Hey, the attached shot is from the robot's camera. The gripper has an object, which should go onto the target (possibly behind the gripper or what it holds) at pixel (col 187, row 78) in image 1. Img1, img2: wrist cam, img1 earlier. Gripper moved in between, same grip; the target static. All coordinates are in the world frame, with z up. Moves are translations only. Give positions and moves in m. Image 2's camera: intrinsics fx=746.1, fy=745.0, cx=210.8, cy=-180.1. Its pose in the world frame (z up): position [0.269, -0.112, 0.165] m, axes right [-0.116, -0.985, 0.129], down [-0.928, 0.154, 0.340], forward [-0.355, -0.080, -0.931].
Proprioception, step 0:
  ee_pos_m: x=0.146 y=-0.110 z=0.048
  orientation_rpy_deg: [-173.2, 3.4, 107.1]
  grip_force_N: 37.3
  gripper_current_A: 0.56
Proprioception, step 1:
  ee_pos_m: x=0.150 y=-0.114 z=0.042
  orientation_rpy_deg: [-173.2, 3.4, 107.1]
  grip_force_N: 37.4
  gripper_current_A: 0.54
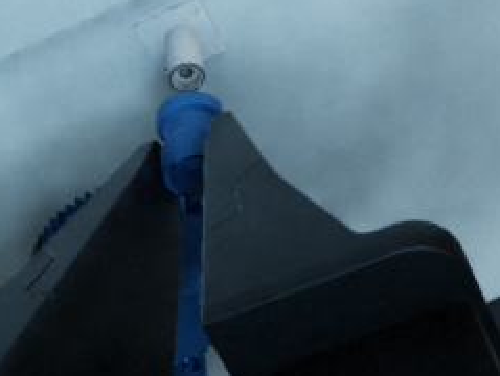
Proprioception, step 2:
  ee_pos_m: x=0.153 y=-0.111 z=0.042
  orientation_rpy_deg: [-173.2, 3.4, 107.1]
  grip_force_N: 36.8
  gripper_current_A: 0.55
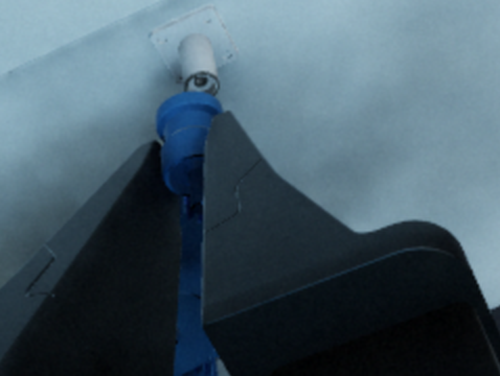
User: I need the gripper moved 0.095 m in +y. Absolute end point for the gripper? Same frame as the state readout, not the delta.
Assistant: x=0.153 y=-0.016 z=0.042
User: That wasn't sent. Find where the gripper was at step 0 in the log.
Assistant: x=0.146 y=-0.110 z=0.048
